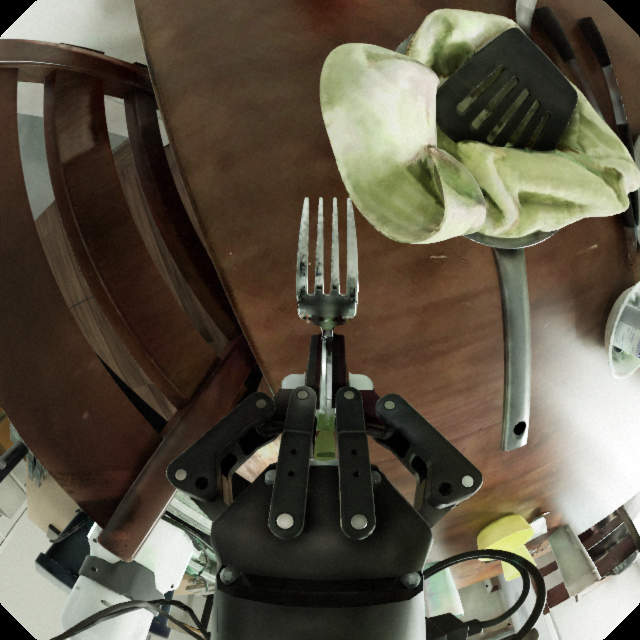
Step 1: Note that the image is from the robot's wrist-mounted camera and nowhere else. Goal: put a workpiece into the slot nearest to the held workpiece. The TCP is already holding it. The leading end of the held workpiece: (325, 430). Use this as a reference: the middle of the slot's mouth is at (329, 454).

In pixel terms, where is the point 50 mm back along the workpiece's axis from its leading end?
(325, 398)
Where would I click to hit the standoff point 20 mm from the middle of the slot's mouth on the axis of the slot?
(329, 438)
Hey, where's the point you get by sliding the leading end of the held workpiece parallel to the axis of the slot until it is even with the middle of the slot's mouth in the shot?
(324, 452)
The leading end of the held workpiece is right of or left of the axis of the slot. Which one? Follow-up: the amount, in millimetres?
left, 4 mm
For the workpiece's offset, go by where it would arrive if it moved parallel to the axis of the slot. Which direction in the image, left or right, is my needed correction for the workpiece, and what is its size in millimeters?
Right, 4 mm
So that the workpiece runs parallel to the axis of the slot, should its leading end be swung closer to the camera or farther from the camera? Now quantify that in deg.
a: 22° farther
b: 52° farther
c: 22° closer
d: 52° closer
c
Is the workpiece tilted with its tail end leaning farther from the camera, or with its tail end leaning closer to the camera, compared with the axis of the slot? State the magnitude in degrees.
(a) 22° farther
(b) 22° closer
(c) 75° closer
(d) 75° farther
b
